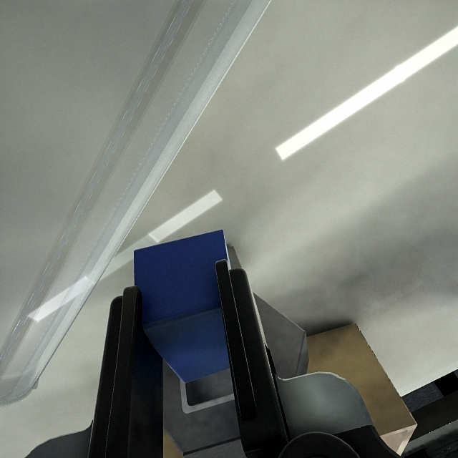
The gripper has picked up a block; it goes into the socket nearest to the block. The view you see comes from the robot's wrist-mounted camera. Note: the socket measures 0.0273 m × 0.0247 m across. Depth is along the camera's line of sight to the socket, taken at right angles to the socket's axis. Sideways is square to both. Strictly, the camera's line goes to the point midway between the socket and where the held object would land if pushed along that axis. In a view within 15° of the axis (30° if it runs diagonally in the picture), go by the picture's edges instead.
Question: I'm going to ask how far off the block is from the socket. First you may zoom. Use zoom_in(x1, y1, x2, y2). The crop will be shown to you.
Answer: zoom_in(90, 198, 350, 458)
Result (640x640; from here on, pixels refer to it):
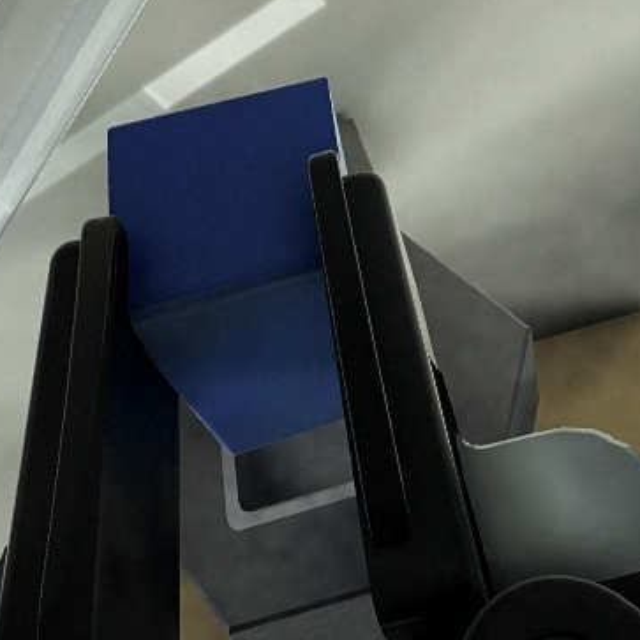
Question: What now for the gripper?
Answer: Shift the block 5.0 mm away from the camera. Then push it straight in.
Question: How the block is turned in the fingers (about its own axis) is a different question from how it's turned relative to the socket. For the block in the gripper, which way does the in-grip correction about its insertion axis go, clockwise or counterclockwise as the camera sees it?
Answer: clockwise
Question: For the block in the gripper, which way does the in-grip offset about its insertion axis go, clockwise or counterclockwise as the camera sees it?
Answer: counterclockwise
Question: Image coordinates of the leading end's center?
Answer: (300, 338)
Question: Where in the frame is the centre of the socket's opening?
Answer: (317, 388)
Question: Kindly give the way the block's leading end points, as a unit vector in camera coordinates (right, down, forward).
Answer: [0.22, 0.73, 0.65]
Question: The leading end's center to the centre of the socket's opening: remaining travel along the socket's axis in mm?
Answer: 19.4 mm
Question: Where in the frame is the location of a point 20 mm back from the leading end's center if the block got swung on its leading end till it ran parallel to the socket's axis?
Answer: (255, 234)
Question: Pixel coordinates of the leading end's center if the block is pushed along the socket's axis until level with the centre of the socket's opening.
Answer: (335, 417)
